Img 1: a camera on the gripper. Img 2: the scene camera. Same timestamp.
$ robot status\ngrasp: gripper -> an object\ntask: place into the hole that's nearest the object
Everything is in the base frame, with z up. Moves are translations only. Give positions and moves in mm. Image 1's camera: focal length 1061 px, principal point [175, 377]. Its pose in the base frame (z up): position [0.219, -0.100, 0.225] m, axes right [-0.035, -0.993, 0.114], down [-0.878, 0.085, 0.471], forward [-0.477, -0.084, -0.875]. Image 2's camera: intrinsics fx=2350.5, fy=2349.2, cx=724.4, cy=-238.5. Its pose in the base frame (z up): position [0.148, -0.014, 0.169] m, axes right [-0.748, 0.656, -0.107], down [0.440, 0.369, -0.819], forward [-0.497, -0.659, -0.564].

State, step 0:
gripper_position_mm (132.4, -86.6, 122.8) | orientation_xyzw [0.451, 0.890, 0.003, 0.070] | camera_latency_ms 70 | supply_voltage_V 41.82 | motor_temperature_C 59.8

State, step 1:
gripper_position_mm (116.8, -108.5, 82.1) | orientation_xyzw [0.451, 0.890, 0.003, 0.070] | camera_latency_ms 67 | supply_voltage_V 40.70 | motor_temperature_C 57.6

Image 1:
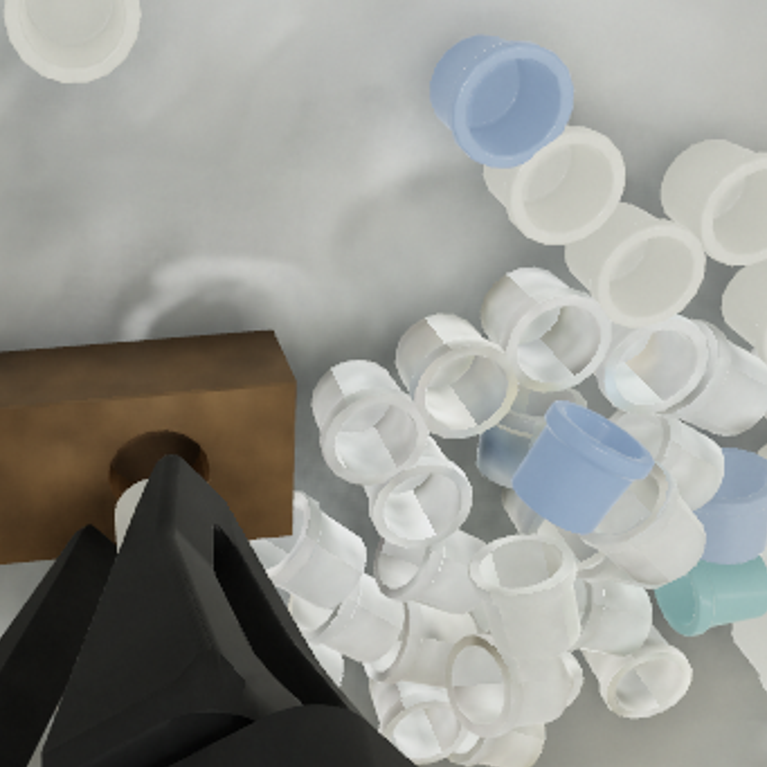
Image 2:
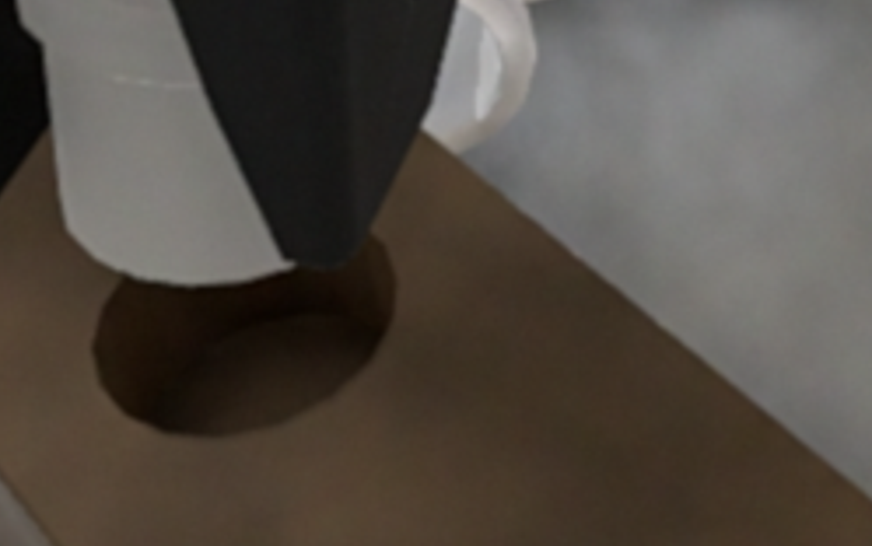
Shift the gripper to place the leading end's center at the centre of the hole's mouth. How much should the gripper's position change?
(0.3, -0.3, -9.6)
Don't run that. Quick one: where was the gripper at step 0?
(132.4, -86.6, 122.8)
